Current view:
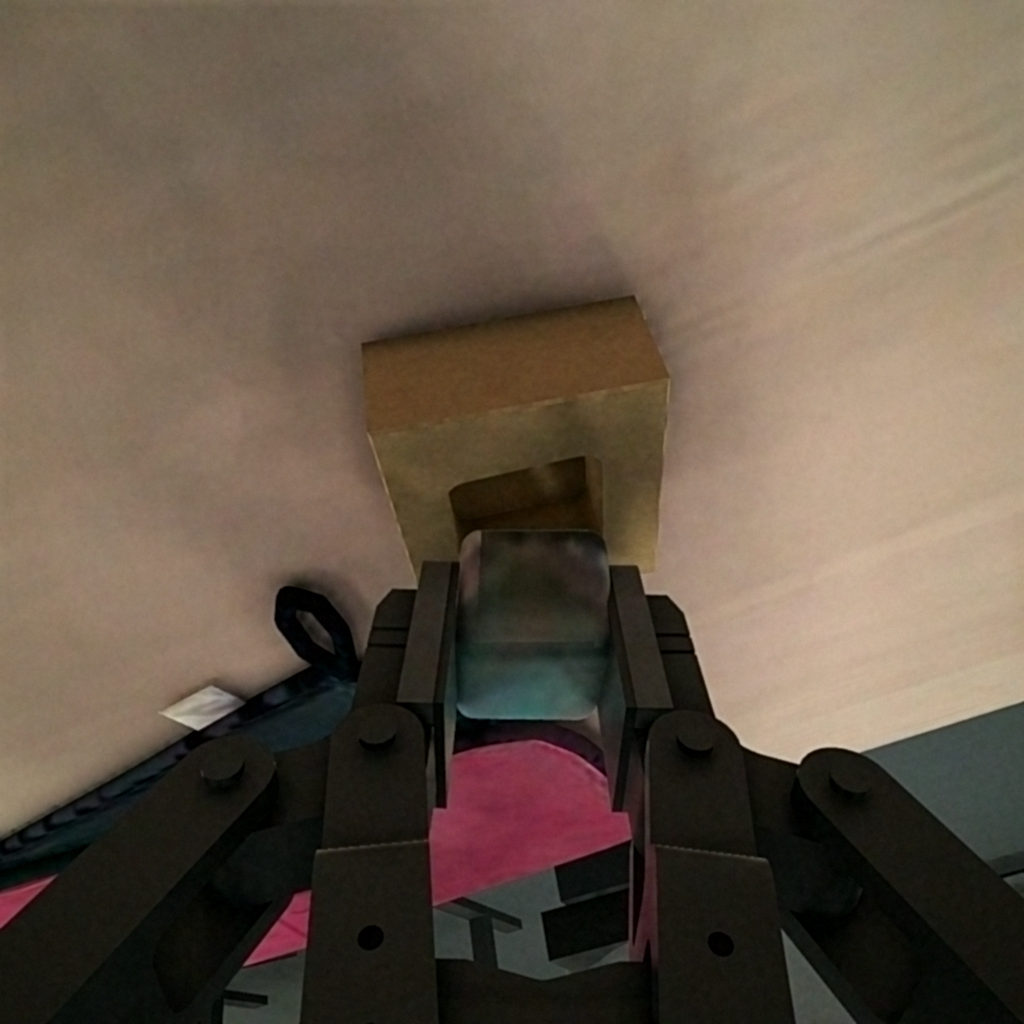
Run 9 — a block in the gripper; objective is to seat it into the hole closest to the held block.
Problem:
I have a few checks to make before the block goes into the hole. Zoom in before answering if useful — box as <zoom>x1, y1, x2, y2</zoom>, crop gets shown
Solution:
<zoom>260, 390, 680, 810</zoom>
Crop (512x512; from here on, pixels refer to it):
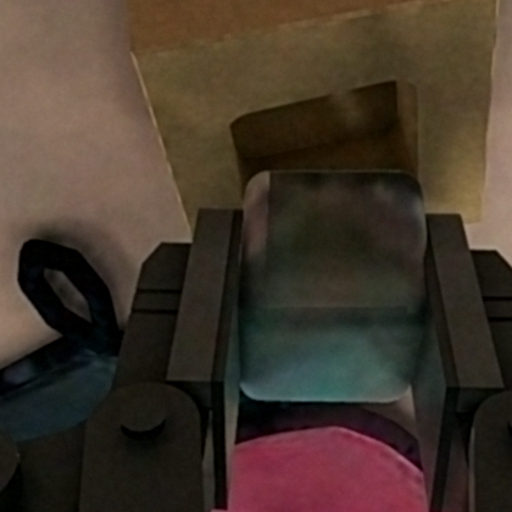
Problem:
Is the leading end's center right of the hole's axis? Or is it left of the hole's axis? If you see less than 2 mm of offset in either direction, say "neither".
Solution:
neither
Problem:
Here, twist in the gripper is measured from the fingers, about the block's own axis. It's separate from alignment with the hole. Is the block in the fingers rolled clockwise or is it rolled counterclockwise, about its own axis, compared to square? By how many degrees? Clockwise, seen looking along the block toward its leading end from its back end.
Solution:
Clockwise, 1°
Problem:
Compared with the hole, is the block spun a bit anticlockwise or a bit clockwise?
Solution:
clockwise
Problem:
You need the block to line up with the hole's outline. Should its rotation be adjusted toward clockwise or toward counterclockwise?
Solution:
It should be adjusted toward counterclockwise.
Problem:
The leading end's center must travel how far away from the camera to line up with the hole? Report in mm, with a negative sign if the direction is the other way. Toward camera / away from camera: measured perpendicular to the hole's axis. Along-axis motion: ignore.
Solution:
-7.6
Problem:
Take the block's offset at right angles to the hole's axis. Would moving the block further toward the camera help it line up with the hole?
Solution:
Yes
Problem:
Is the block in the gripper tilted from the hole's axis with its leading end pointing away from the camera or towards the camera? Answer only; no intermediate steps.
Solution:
Away
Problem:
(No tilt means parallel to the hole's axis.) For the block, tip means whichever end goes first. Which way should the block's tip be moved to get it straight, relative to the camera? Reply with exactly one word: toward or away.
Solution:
toward
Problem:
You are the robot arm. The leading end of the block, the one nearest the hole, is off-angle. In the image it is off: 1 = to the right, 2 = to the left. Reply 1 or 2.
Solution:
1
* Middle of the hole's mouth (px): (326,160)
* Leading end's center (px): (328,215)
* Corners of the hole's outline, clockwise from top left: (219,111), (417,75), (418,201), (248,232)
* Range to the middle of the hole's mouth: 15.0 cm
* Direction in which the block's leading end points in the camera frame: [0.01, -0.76, 0.65]
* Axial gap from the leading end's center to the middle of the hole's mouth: 4.6 mm
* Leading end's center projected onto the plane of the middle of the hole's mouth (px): (323,191)
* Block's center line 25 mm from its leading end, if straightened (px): (360,360)
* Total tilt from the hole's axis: 10°
